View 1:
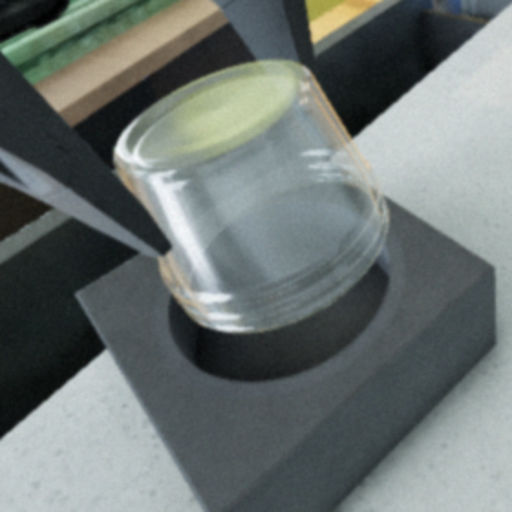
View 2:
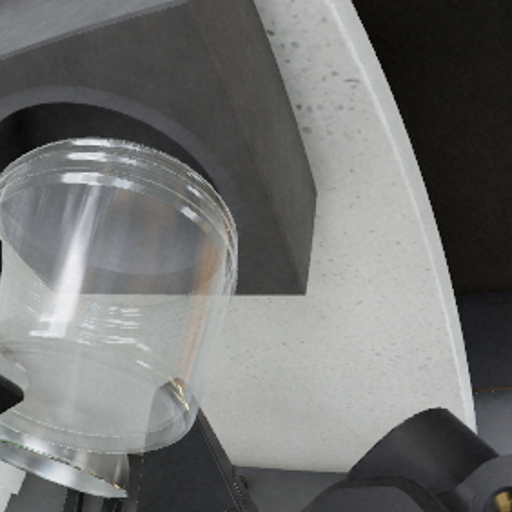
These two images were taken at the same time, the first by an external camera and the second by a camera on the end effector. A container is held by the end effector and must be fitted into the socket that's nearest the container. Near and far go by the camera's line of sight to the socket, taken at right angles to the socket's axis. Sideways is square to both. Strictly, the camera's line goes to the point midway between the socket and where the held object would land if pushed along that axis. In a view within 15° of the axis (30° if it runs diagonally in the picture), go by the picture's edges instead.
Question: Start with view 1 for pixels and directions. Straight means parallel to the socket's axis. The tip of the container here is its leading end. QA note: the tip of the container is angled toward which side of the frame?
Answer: Right
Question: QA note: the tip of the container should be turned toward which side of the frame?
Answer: Left
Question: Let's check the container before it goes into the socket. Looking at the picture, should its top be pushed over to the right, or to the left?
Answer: Right
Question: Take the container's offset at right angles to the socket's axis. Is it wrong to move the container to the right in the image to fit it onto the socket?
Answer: Yes
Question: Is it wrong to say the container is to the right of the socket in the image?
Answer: No
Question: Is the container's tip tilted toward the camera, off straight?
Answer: Yes.
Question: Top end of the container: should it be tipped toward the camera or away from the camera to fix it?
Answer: toward
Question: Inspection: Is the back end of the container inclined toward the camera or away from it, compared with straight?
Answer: The back end is inclined 8° away from the camera.
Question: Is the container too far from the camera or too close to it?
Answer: Too far from the camera, by 6.2 mm.
